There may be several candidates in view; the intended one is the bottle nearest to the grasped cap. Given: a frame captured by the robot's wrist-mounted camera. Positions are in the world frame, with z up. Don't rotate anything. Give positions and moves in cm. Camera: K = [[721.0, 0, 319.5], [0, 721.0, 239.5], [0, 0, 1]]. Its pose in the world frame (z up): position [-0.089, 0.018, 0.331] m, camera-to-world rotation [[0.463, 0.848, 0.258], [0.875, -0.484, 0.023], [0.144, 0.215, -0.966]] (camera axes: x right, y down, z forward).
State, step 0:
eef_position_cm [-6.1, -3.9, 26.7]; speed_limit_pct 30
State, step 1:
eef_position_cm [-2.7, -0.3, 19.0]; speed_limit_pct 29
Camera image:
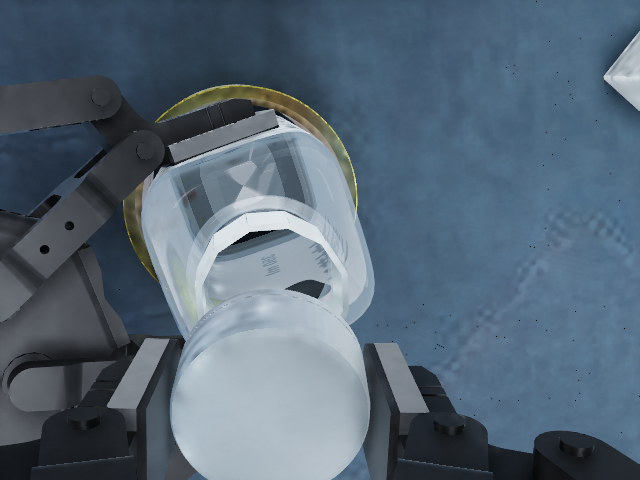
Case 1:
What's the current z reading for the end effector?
19.0

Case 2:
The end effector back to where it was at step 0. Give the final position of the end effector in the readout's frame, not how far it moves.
[-6.1, -3.9, 26.7]

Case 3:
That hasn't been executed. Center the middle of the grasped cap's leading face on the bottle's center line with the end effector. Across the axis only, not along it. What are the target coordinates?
[-4.1, 0.5, 19.0]
